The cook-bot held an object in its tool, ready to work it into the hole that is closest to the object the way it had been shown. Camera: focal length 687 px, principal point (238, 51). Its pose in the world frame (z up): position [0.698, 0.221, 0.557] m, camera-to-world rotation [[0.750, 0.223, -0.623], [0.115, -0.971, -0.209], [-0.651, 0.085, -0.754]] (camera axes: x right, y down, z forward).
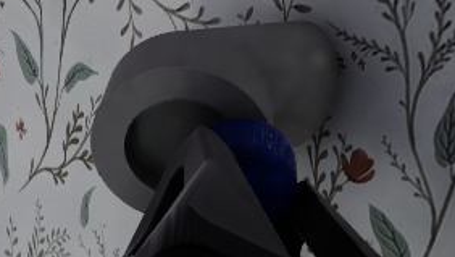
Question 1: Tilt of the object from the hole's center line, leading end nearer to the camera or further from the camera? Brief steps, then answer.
If it were straight, the object would be seen about 35° from end-on
It's seen about 38° from end-on
Its rear end leans 38 - 35 = 3° further from the camera, so its leading end points nearer to the camera
Answer: Nearer
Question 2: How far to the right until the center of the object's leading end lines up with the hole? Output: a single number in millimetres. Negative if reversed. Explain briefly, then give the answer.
Leading end at (241, 163), hole at (182, 150)
Gap along the axis ≈ 1.8 mm
Pushed straight in, it lands at (241, 159)
Its miss has a component of 59.3 px to the right
Scale that way ≈ 3.63 px/mm
Offset = 59.3 / 3.63 = 16.3 mm
Answer: -16.3
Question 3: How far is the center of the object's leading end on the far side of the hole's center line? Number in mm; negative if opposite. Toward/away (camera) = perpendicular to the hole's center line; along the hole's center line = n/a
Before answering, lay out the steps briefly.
Leading end at (241, 163), hole at (182, 150)
Gap along the axis ≈ 1.8 mm
Pushed straight in, it lands at (241, 159)
Its miss has a component of 4.5 px further from the camera
Scale that way ≈ 3.04 px/mm
Offset = 4.5 / 3.04 = 1.5 mm
Answer: 1.5
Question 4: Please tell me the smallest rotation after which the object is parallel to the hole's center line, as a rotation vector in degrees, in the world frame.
[-3, -1, 2]
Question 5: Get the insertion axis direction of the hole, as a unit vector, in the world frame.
[-0.65, 0.23, -0.73]
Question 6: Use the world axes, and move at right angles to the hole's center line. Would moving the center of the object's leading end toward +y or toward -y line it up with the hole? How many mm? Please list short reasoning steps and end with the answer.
Move to the right ≈ -16.3 mm, along [0.75, 0.03, -0.66]
Move further from the camera ≈ -1.5 mm, along [-0.13, -0.97, -0.19]
y: -16.3 × 0.03 + -1.5 × -0.97 = 1.0 mm
Answer: +y, 1.0 mm
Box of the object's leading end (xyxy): [185, 117, 295, 205]
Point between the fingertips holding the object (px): (242, 175)
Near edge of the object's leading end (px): (246, 117)
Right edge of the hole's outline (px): (240, 154)
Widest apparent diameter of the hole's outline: 117 px
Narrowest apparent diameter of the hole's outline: 98 px
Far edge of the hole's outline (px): (179, 197)
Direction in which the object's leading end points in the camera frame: [0.00, -0.48, 0.87]
